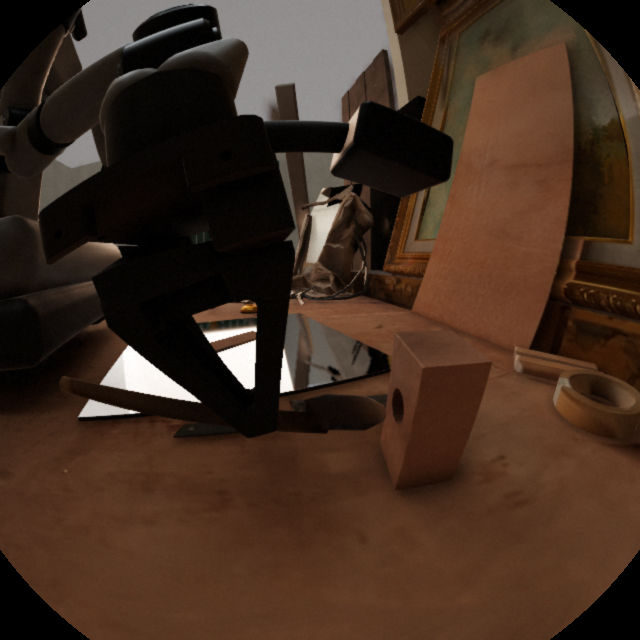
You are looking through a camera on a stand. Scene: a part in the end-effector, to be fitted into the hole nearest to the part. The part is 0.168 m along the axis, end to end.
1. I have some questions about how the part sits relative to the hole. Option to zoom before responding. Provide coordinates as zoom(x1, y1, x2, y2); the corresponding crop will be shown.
zoom(250, 310, 420, 480)
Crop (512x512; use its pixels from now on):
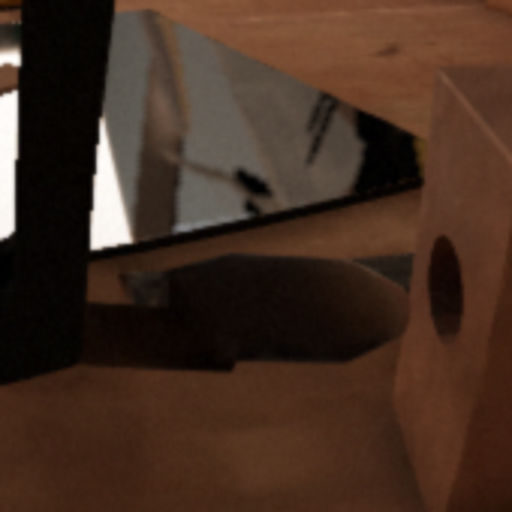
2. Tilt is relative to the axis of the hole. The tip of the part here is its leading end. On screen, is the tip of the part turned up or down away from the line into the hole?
down
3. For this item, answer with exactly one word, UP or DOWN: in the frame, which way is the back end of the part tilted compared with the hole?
UP
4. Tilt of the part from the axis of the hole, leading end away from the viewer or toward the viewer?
away
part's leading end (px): (399, 311)
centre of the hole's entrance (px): (444, 290)
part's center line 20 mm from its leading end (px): (290, 310)
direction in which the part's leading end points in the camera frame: [0.97, 0.12, 0.22]
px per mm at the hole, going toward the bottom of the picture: 5.7
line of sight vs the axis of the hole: 72°
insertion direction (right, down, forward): [1.00, -0.01, 0.03]
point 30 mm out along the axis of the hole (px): (272, 301)
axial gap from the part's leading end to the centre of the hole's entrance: 8 mm
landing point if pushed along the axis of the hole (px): (443, 307)
